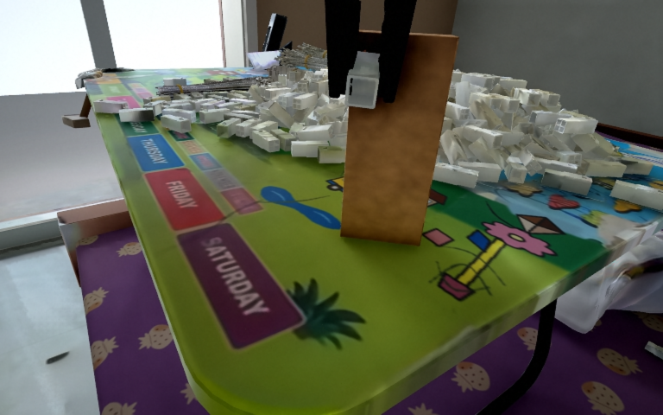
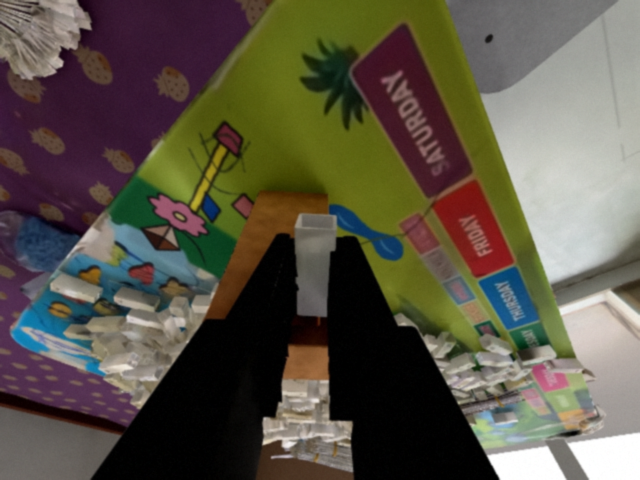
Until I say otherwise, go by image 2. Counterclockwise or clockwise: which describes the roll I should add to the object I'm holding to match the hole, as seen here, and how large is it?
Counterclockwise, 3°.
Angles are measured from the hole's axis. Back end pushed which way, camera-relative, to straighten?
Toward the camera.
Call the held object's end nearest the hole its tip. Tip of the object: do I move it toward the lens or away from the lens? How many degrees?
Away from the lens, 12°
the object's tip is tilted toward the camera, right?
yes
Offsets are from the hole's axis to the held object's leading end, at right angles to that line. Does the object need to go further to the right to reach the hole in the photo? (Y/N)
N
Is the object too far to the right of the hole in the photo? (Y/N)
Y
